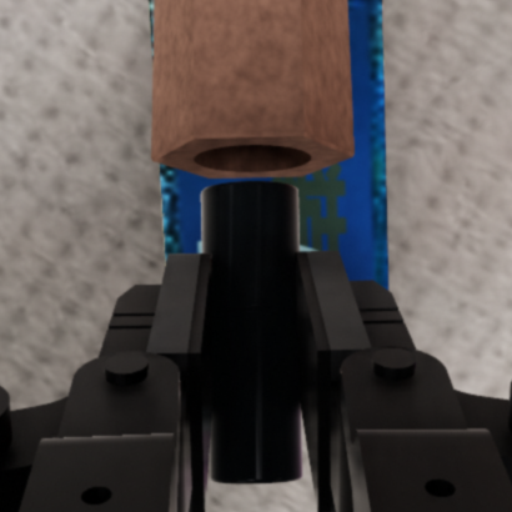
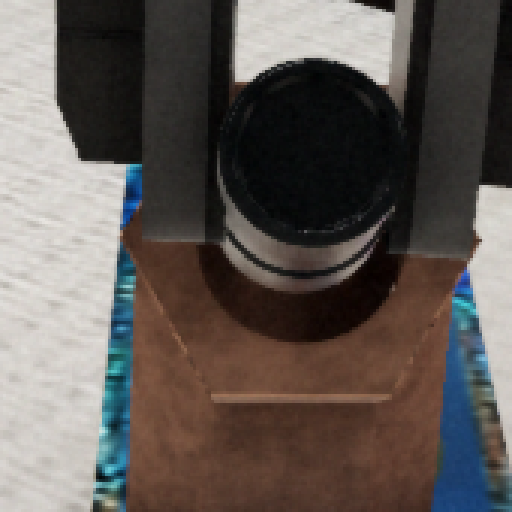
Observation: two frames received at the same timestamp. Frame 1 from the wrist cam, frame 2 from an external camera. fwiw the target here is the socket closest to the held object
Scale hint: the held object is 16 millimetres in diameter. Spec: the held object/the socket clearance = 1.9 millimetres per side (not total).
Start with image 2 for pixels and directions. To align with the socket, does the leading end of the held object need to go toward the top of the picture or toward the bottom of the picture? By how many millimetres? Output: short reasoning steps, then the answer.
Leading end at [297, 205], socket at [301, 238]
Gap along the axis ≈ 5.8 mm
Pushed straight in, it lands at [296, 211]
Its miss has a component of 26.9 px toward the top of the picture
Scale that way ≈ 10.62 px/mm
Offset = 26.9 / 10.62 = 2.5 mm
Answer: 2.5 mm down
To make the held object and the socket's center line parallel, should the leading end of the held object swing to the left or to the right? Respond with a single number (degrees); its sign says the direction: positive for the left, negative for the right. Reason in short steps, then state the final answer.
Leading end at [297, 205]
30 mm back along its center line: [307, 171]
If it were straight, that would be at [303, 167]
The difference has a component of 3.9 px to the right
At about 12.65 px/mm, that's 3.9 / 12.65 = 0.3 mm
Its rear end leans asin(0.3 / 30) = 1° that way, so its leading end points to the left
Answer: -1
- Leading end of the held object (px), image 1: [249, 190]
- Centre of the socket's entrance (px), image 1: [252, 159]
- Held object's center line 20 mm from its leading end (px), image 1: [252, 315]
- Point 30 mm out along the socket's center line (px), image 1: [255, 344]
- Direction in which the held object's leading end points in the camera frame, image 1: [-0.02, -0.95, 0.30]
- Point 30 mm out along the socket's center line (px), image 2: [308, 206]
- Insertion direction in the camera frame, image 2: [-0.10, 0.04, 0.99]
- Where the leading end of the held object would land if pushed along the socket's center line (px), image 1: [249, 155]
